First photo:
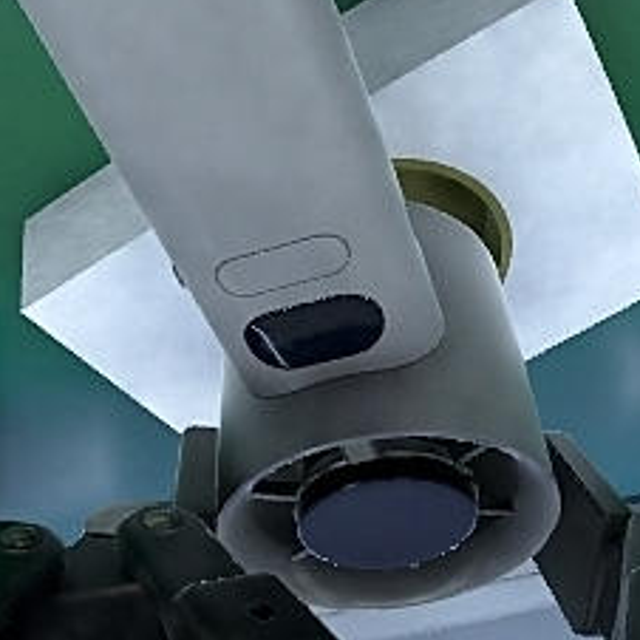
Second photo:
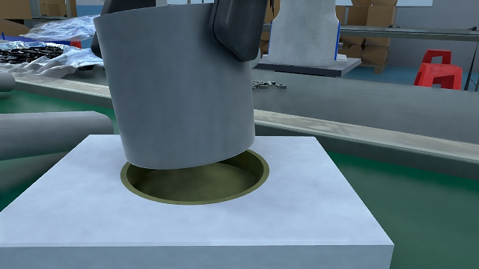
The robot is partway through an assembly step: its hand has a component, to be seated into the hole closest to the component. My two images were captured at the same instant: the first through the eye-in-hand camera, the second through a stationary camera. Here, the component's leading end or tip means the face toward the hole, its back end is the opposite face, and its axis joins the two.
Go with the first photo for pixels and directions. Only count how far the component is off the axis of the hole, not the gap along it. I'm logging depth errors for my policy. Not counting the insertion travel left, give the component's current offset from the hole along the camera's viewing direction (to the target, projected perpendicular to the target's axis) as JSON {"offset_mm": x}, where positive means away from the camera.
{"offset_mm": -3.0}

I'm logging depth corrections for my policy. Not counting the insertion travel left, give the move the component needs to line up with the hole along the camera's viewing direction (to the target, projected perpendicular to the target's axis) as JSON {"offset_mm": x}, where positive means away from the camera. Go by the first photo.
{"offset_mm": 3.0}

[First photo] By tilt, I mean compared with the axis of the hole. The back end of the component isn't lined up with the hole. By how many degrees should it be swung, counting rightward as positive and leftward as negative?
+8°

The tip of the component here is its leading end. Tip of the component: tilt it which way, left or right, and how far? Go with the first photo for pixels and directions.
8° to the left

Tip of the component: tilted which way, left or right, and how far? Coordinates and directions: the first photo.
8° to the right

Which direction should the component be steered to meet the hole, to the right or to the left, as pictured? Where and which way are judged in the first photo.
It should be steered to the right.
